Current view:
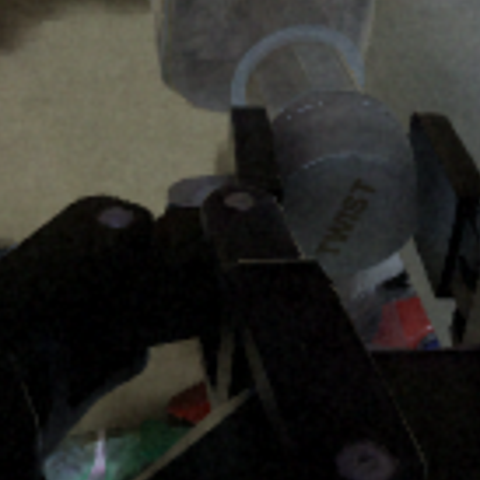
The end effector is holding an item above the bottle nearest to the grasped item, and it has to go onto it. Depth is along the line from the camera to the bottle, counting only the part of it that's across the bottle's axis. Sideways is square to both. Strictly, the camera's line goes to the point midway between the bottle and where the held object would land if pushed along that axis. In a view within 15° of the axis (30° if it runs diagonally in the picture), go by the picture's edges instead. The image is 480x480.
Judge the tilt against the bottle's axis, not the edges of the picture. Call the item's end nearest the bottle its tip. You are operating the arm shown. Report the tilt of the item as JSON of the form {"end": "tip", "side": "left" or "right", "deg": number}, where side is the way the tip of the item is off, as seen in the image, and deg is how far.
{"end": "tip", "side": "right", "deg": 6}
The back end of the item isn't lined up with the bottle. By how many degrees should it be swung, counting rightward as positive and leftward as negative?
+6°
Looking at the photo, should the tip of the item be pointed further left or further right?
It should be pointed further left.
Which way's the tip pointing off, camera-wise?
Away from the camera.
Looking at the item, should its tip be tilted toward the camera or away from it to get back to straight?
toward
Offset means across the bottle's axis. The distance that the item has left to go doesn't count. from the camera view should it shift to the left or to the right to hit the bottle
to the left
